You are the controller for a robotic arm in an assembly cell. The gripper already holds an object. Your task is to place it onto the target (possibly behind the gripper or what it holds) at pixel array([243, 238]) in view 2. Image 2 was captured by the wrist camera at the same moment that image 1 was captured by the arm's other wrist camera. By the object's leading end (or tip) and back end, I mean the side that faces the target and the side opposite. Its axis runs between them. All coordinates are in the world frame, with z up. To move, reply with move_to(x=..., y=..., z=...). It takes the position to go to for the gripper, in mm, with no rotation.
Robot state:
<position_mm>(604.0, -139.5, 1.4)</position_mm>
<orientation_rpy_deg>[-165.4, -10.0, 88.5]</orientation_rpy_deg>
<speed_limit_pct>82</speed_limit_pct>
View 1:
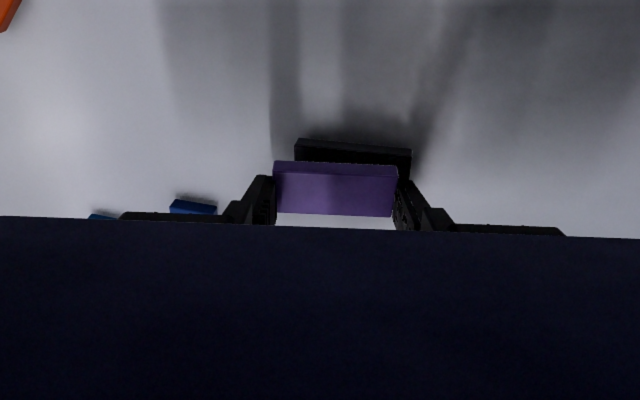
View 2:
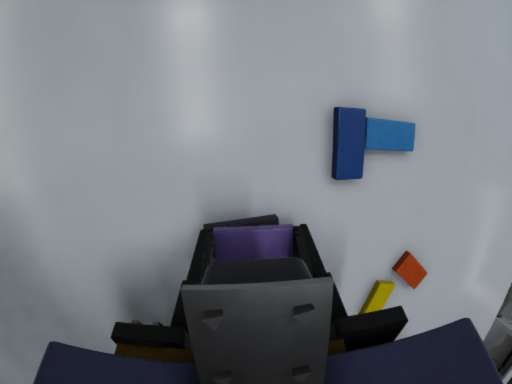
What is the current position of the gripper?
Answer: (604.0, -139.5, 1.4)
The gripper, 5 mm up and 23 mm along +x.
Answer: move_to(x=627.0, y=-139.5, z=6.4)
